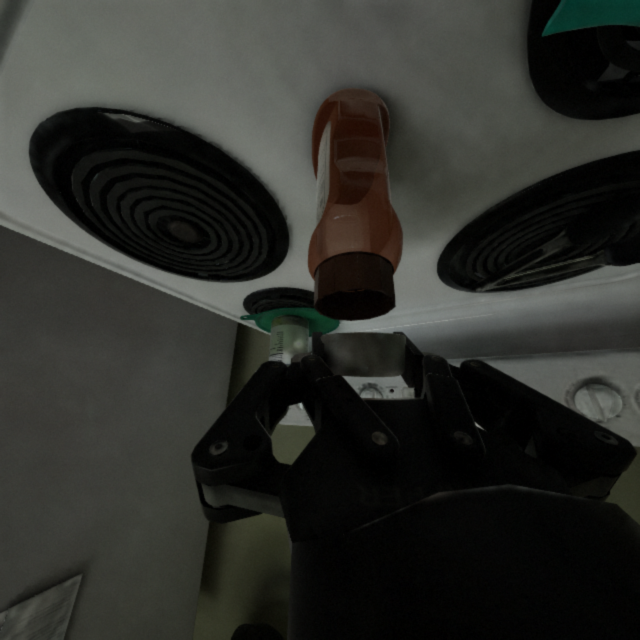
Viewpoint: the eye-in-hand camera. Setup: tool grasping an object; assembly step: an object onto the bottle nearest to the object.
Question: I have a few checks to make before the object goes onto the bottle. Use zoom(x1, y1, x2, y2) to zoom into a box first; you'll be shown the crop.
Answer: zoom(260, 260, 400, 400)
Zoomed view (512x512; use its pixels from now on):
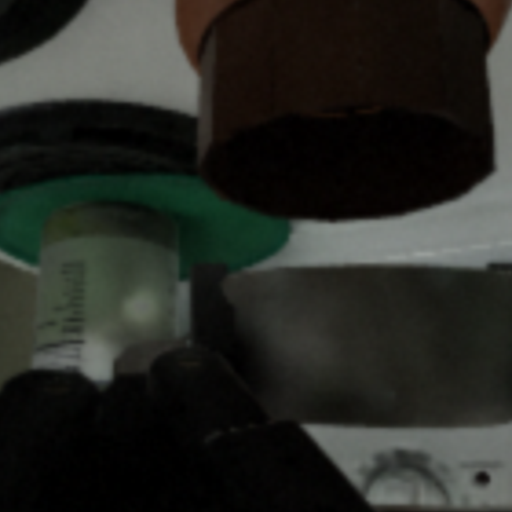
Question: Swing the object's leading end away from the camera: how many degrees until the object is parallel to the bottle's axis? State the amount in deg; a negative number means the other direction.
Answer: 10.5
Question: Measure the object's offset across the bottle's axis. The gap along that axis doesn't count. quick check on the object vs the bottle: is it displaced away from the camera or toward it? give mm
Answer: away from the camera, 22 mm
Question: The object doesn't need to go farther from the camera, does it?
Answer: No, it doesn't.
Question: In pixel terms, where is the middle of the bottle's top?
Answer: (345, 172)
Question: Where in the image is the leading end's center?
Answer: (372, 281)
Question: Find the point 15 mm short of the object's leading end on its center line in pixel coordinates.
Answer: (373, 366)
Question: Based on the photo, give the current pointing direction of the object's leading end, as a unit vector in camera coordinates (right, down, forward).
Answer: [0.02, -0.99, 0.17]
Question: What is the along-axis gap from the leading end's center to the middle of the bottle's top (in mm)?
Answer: 12
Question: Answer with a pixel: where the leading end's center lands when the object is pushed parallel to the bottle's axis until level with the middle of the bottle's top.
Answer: (369, 218)
